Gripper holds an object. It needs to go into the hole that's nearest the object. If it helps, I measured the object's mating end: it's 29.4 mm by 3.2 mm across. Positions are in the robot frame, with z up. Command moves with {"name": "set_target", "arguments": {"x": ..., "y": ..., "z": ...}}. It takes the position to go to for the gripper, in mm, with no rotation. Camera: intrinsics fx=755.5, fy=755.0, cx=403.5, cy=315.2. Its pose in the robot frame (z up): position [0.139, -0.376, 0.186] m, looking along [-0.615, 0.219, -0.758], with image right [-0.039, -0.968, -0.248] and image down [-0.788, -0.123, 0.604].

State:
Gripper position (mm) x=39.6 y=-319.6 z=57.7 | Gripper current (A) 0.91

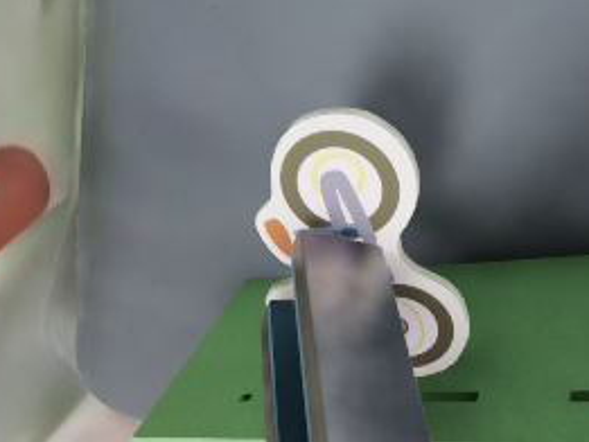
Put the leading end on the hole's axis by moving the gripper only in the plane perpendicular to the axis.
{"name": "set_target", "arguments": {"x": 39.0, "y": -316.9, "z": 55.5}}
